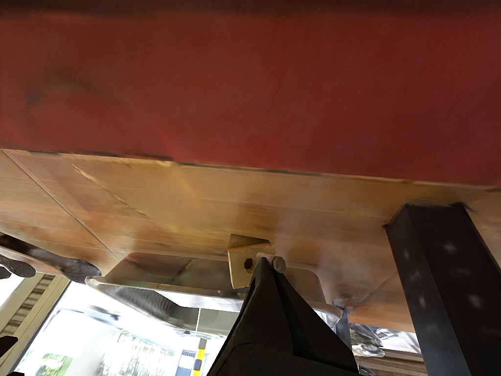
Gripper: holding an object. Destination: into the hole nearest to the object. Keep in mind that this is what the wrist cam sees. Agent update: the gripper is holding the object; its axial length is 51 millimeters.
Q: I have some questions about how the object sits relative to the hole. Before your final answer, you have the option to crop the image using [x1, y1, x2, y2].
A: [210, 210, 310, 310]
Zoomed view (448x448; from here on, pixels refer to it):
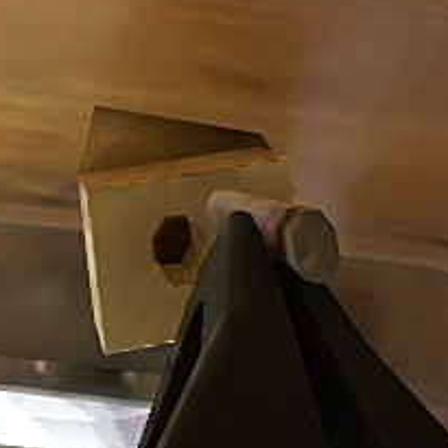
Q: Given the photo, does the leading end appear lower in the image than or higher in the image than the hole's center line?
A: higher
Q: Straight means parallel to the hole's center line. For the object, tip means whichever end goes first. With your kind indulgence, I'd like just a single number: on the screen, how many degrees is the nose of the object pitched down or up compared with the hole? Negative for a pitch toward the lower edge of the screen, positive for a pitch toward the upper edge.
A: -4°
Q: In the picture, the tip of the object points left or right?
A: left
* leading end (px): (221, 215)
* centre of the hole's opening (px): (180, 250)
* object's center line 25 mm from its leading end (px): (262, 228)
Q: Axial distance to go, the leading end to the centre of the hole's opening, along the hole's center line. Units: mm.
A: Can't tell exactly when looking along the axis: about 33 to 56 mm. A look from the side would settle it.
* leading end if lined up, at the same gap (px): (213, 289)
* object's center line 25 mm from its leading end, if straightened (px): (253, 240)
